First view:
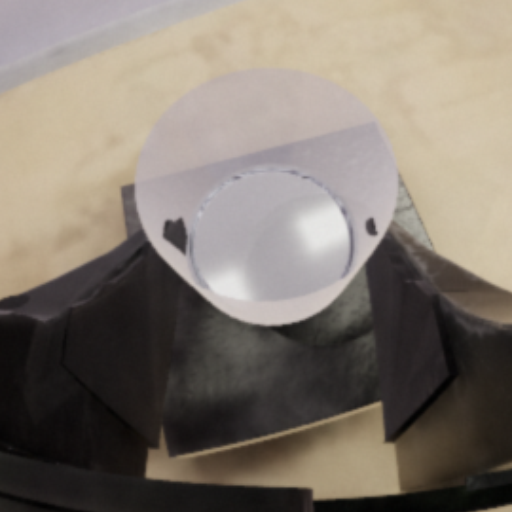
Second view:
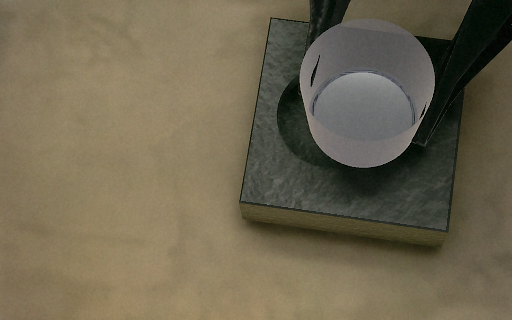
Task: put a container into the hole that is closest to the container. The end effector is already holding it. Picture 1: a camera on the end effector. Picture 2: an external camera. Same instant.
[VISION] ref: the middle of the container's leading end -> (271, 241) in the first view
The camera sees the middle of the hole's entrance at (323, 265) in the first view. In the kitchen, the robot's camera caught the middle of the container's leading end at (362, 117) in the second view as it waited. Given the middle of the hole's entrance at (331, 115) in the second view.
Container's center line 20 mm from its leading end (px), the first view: (269, 215)
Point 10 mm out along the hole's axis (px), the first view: (324, 254)
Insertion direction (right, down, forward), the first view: [0.05, 0.57, 0.82]
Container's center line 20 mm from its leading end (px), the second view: (364, 101)
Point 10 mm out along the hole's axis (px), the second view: (332, 108)
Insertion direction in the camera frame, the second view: [0.04, 0.30, 0.95]
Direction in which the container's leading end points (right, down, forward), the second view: [0.04, 0.35, 0.94]
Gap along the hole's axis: 18.8 mm
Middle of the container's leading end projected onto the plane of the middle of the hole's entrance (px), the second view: (361, 130)
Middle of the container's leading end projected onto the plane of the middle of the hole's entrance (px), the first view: (274, 263)
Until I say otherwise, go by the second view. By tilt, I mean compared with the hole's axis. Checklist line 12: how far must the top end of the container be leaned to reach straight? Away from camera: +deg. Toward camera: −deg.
-3°
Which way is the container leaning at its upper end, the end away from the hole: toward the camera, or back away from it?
Back away from it
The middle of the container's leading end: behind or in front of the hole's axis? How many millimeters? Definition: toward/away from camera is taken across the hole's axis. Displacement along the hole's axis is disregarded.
In front, 6.4 mm
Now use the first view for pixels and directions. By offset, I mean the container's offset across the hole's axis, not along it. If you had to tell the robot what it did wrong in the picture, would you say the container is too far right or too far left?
I'd say it's too far left.
